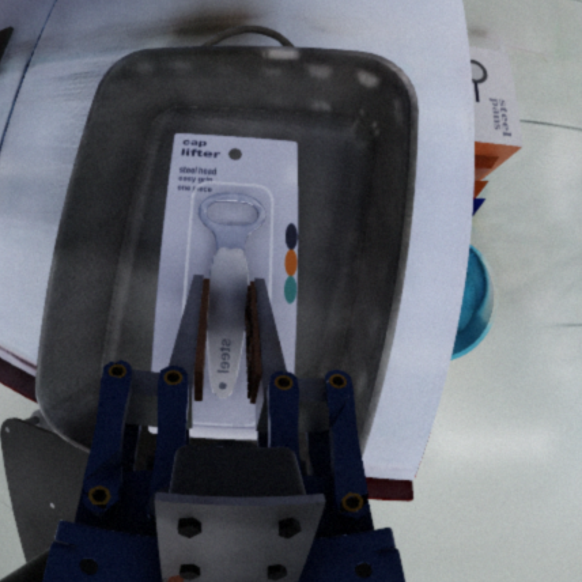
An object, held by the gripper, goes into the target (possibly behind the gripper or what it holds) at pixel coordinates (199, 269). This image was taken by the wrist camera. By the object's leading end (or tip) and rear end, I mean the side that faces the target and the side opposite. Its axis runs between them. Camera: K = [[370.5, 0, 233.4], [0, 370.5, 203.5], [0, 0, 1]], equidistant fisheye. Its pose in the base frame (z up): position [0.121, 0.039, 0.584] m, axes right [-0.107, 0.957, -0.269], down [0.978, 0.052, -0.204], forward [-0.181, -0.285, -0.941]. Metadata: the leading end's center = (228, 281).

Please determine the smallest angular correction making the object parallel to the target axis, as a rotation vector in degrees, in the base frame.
[18, 8, 0]
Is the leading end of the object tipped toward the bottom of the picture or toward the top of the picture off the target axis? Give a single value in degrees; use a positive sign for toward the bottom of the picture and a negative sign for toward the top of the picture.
8
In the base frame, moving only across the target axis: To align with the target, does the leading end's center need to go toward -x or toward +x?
-x
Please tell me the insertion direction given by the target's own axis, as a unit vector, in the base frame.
[0.00, 0.00, -1.00]
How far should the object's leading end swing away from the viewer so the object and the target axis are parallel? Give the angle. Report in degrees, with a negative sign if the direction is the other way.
-18
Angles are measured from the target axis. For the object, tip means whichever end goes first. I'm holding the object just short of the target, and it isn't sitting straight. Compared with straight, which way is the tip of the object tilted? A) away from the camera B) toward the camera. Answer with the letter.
A
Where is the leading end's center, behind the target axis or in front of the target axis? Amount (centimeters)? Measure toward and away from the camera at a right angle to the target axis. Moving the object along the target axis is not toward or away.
in front, 2.79 cm
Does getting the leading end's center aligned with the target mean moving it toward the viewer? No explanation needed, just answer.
no
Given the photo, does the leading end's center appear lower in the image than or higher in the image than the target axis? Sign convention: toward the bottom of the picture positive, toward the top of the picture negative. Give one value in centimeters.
0.54
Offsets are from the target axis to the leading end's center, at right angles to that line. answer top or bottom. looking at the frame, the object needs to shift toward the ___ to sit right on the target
top
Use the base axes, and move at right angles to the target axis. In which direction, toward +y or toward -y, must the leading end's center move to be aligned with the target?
-y
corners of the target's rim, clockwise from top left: (111, 55), (411, 61), (328, 528), (36, 418)
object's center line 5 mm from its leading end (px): (228, 279)
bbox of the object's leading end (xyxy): [148, 133, 296, 439]
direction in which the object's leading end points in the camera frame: [-0.05, 0.32, 0.95]
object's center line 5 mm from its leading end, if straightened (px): (225, 281)
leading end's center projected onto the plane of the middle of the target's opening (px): (243, 281)
